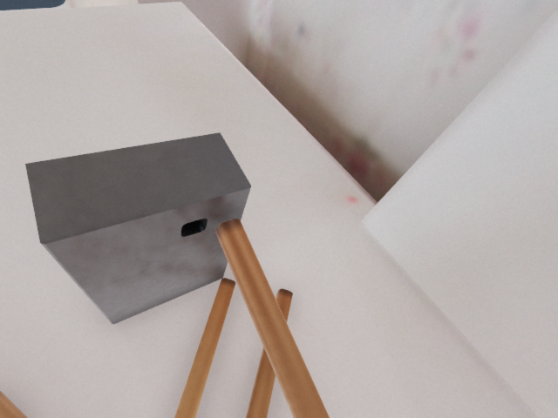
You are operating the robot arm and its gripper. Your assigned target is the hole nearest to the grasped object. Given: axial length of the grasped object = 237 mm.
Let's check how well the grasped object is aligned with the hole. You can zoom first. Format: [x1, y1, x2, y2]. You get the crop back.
[160, 170, 300, 310]
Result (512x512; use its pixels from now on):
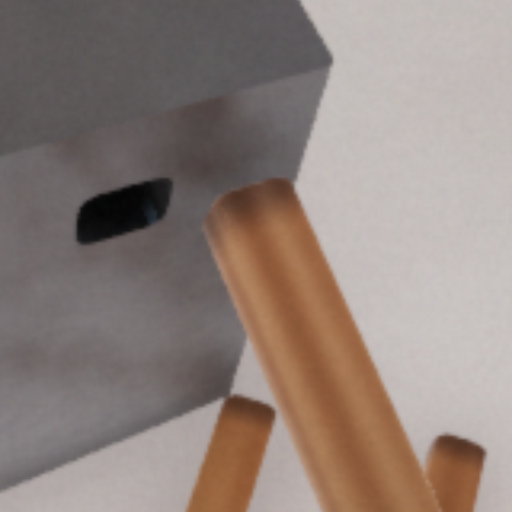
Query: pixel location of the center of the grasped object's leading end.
(243,197)
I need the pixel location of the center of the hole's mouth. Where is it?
(124,211)
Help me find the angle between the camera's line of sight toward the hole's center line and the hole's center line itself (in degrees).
63
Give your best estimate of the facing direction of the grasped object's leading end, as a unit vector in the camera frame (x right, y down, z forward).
[-0.43, -0.86, 0.26]
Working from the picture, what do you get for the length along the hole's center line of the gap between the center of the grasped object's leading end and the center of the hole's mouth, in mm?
3.4
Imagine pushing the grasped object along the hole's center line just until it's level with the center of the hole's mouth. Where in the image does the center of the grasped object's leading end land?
(227,166)
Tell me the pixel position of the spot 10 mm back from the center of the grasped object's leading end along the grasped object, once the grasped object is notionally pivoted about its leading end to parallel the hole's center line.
(292,293)
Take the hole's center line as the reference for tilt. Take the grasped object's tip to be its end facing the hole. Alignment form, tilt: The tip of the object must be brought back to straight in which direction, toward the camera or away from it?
The tip must be brought back 8° away from the camera.
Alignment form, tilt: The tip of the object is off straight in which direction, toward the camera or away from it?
The tip is off straight by 8° toward the camera.
